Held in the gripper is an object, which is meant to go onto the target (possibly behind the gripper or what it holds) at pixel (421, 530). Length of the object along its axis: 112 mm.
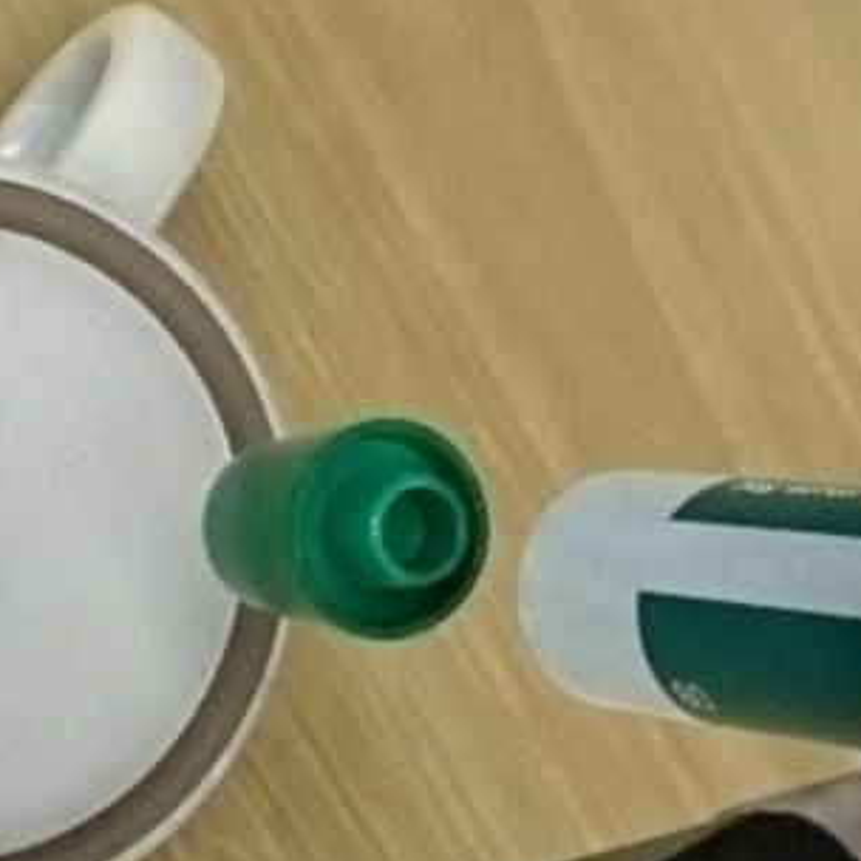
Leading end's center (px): x=617, y=588
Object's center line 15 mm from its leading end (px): x=723, y=601
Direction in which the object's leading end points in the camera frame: [-0.47, -0.05, 0.88]
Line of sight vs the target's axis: 28°
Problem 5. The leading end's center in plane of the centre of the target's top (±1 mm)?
No
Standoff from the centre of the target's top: 21.2 mm
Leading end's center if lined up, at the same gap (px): x=550, y=534
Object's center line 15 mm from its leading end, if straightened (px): x=726, y=595
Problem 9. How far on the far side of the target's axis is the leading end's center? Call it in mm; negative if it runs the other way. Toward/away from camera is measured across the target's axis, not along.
6.2
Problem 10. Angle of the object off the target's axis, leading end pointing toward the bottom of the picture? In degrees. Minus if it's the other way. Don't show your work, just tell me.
-2
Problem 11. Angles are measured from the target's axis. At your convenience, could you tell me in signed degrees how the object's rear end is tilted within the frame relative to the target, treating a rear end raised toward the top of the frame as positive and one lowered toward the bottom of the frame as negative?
-2°
